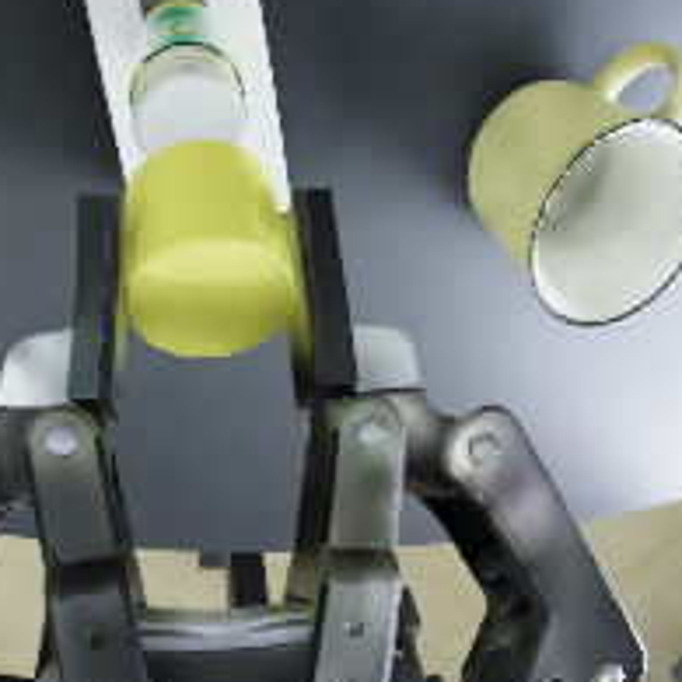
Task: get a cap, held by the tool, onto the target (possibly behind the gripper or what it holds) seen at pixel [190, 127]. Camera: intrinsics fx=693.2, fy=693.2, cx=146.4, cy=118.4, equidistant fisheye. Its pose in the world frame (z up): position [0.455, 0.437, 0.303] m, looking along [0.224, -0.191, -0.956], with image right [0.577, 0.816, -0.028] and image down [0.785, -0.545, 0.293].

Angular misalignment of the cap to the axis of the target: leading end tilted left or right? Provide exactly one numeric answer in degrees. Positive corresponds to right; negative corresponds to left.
0

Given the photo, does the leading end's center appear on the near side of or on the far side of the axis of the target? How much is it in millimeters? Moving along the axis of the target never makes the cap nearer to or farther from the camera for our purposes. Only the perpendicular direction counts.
far side, 9.8 mm

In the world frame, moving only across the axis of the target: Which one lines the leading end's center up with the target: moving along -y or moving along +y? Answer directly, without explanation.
+y

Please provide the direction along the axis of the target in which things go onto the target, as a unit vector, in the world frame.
[0.00, 0.00, -1.00]

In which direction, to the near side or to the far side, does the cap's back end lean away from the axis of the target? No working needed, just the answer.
far side

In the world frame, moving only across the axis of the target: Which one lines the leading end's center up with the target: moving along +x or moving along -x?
-x

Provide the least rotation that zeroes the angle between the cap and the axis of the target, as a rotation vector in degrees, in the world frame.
[-7, -13, 0]

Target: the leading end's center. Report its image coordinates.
[199, 201]

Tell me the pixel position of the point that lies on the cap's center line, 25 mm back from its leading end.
[208, 288]

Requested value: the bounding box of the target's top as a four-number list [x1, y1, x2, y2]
[134, 72, 245, 179]

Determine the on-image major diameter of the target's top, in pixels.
111 px

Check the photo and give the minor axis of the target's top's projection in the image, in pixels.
104 px

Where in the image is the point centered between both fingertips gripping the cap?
[203, 212]

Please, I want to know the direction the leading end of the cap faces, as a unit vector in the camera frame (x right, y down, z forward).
[0.00, -0.52, 0.85]

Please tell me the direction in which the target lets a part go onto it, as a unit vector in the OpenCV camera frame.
[0.03, -0.29, 0.96]

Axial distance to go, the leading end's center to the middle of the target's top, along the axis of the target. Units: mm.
Unclear from this far: probably 8 to 25 mm. A closer look would help.

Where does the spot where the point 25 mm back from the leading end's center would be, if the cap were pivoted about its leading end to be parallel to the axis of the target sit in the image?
[205, 260]

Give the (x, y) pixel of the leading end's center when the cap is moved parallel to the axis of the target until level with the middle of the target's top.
[196, 167]
